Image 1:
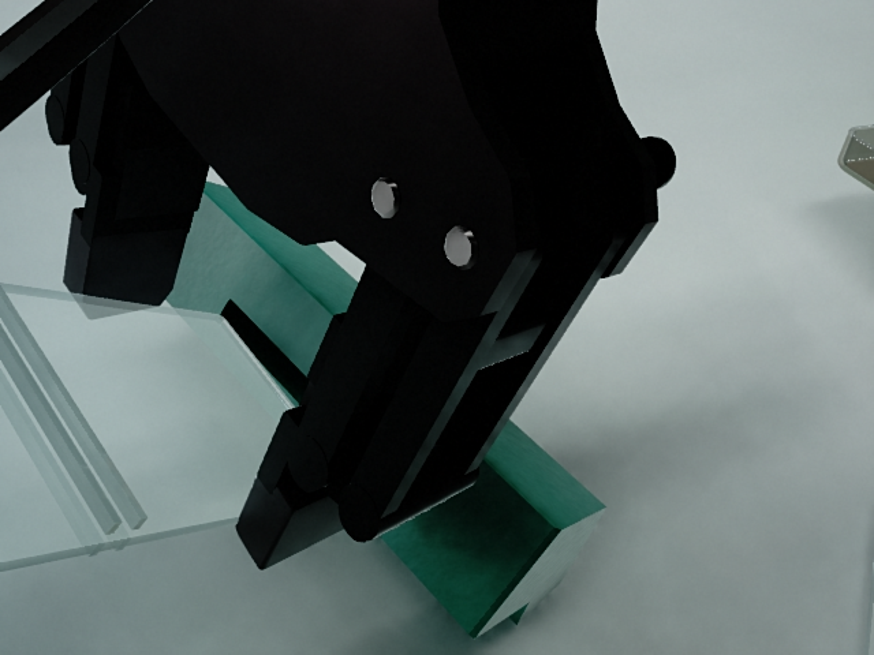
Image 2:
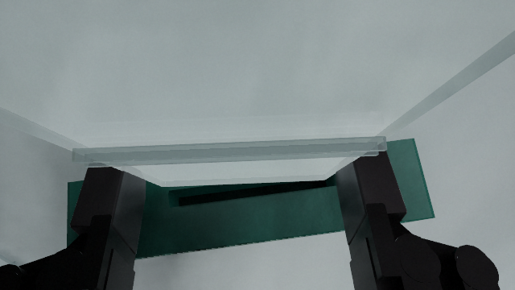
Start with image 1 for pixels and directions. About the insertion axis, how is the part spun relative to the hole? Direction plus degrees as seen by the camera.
CW 5°
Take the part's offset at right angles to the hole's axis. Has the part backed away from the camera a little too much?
No
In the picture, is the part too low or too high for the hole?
It's too low in the picture.
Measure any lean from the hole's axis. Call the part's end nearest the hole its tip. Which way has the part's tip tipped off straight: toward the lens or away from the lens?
Away from the lens, by 3°.
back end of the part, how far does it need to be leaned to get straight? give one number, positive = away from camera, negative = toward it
+3°
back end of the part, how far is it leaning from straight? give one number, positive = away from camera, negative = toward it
-3°
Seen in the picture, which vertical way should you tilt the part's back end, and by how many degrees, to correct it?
Down, 2°
